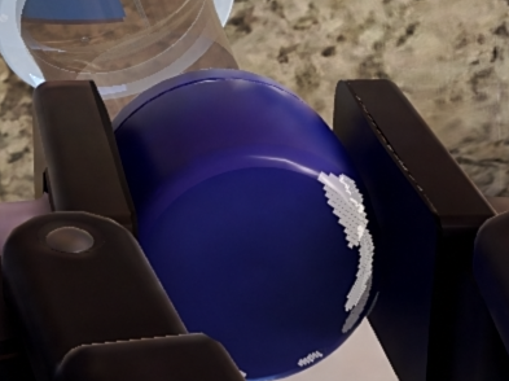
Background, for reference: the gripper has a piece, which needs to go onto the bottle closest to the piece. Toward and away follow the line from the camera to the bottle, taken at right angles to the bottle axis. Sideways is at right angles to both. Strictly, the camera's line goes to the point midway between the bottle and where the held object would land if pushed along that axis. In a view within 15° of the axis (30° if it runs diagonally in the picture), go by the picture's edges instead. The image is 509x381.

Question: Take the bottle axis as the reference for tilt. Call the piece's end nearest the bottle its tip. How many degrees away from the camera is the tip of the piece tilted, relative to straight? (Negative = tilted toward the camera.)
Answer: 22°

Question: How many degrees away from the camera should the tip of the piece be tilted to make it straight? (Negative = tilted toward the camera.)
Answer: -22°

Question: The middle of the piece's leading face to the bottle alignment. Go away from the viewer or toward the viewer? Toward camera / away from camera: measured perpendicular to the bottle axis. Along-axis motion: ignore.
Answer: Toward

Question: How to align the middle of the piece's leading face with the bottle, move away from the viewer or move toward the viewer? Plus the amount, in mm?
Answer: 3.3 mm toward
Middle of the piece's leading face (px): (210, 180)
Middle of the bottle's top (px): (152, 102)
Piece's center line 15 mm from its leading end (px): (238, 243)
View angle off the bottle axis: 47°
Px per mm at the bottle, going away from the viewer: 5.6
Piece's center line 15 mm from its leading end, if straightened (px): (251, 280)
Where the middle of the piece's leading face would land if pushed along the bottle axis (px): (181, 111)
